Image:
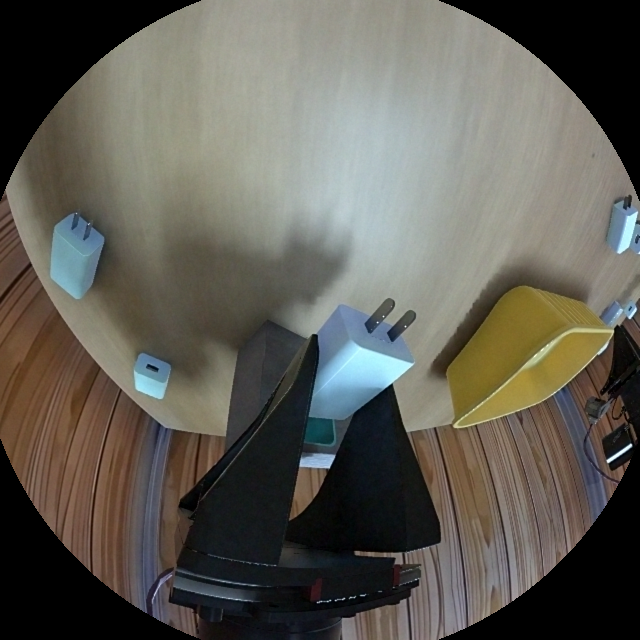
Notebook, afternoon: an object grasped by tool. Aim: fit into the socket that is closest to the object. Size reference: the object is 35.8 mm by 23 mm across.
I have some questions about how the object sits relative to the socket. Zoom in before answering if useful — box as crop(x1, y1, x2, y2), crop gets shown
crop(160, 200, 490, 530)
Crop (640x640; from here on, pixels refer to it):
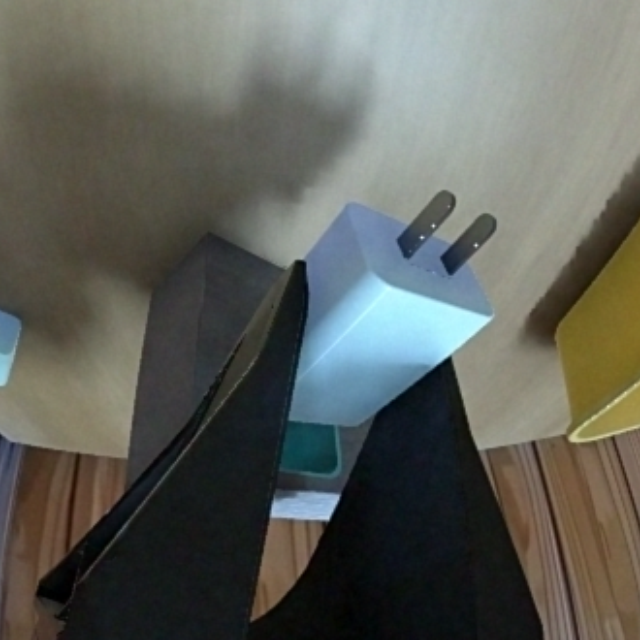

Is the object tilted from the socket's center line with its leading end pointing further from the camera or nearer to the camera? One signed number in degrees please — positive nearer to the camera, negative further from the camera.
-3.5

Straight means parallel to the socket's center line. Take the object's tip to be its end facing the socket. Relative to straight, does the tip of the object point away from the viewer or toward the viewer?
away

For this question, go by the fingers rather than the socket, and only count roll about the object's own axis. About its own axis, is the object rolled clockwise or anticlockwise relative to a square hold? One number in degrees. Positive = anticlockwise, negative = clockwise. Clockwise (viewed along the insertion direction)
13.5

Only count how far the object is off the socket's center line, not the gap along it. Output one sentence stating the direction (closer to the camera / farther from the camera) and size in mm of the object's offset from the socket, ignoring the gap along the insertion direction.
The object is 12.9 mm closer to the camera.

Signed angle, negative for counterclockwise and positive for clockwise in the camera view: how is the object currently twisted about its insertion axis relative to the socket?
-2.6°

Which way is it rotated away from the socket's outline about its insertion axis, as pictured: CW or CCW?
CCW

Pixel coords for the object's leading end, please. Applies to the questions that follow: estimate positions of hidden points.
(301, 383)

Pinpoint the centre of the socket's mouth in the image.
(286, 425)

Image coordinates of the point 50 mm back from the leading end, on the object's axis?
(433, 252)

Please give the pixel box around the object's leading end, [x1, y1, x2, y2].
[234, 333, 365, 428]

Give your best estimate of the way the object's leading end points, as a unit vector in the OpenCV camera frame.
[-0.53, 0.69, 0.50]

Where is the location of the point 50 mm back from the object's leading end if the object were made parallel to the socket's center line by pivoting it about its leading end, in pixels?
(465, 287)

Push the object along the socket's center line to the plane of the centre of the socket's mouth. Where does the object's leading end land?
(244, 412)
